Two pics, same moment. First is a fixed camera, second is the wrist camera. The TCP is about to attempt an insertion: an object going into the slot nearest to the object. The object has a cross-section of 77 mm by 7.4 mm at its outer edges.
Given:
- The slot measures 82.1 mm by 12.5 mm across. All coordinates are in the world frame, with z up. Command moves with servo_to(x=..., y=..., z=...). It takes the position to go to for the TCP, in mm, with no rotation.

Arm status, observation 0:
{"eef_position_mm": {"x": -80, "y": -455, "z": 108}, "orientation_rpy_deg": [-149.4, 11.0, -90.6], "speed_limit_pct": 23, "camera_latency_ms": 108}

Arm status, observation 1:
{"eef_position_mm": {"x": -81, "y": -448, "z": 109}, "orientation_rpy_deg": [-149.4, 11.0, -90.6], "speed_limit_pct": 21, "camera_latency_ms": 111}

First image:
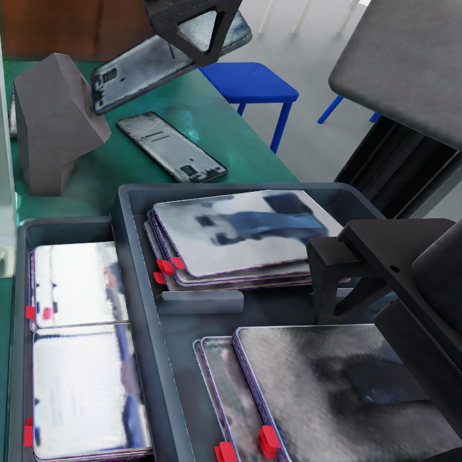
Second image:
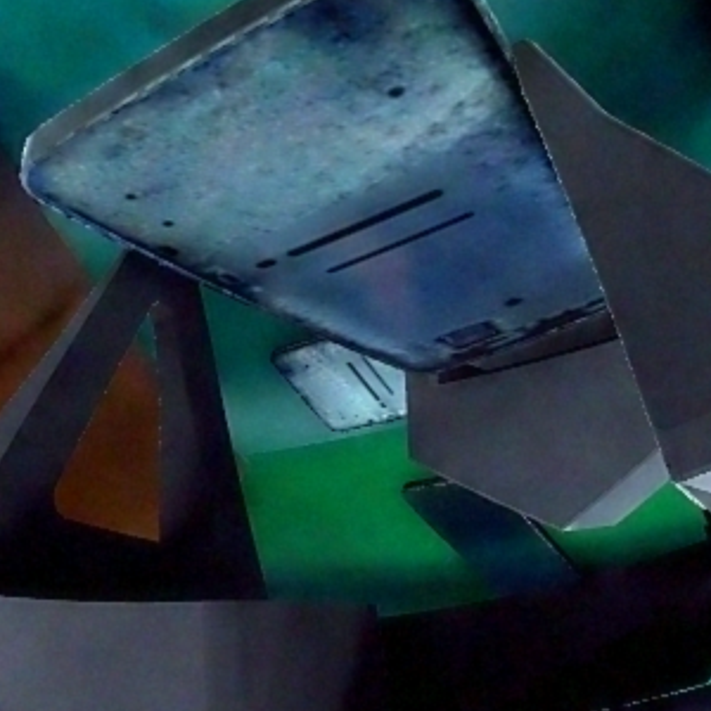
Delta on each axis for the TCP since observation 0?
{"x": -1, "y": 7, "z": 1}
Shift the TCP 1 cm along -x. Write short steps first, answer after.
Now at {"x": -81, "y": -448, "z": 109}
Move by {"x": -10, "y": 0, "z": 0}
x: -81 - 10 = -91
y: -448 + 0 = -448
z: 109 + 0 = 109
Final answer: servo_to(x=-91, y=-448, z=109)
